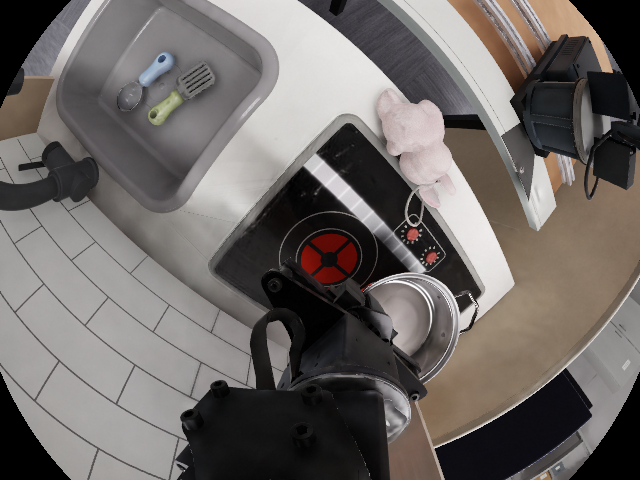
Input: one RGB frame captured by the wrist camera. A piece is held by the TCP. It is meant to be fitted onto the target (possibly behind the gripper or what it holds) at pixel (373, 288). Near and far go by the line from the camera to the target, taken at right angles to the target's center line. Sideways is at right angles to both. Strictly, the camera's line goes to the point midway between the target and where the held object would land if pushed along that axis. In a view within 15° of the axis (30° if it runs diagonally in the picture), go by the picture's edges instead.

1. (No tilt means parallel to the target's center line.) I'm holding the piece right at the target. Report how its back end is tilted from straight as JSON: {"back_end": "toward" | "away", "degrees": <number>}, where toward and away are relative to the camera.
{"back_end": "toward", "degrees": 22}
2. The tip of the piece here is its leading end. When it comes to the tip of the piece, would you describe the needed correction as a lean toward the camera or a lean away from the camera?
Toward
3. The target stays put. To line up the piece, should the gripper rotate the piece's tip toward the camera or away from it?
Rotate the tip 22° toward the camera.
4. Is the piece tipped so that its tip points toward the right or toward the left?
Its tip points toward the left.
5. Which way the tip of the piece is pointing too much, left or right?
It points too much to the left.
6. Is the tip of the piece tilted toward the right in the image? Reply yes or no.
no
